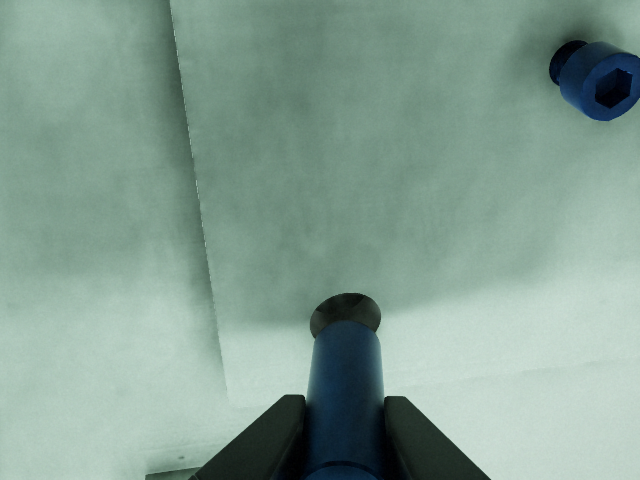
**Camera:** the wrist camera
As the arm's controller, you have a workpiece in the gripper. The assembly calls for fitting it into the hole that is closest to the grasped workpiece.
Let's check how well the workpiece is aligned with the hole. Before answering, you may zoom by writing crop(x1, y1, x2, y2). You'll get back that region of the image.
crop(200, 190, 490, 480)
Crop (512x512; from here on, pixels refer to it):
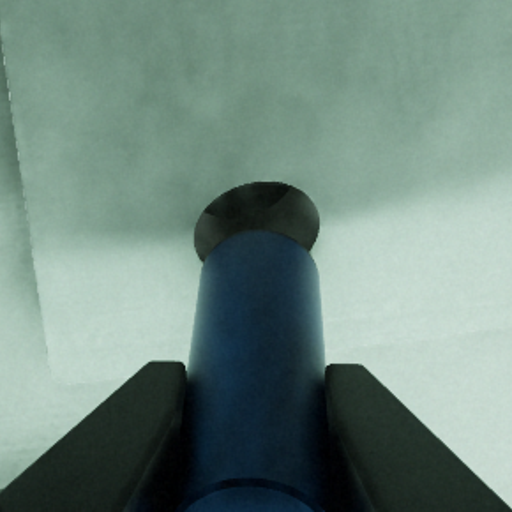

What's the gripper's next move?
Swing the workpiece's back end 8° right and 16° away from the camera, pivoting on its leading end. Move the workpiece 1 mm right and 4 mm toward the camera. Then slide it straight in.

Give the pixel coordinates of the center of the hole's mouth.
(257, 232)

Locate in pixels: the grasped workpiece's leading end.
(259, 281)

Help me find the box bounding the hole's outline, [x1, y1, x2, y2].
[194, 182, 319, 280]

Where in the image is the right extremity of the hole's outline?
(318, 215)

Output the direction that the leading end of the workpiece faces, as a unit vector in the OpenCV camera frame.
[0.06, -0.33, 0.94]

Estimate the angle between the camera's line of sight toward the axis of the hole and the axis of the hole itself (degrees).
42°

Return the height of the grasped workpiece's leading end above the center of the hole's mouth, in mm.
5 mm

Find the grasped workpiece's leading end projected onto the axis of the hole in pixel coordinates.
(264, 257)

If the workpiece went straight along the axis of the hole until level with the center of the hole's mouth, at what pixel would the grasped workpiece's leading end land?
(252, 256)
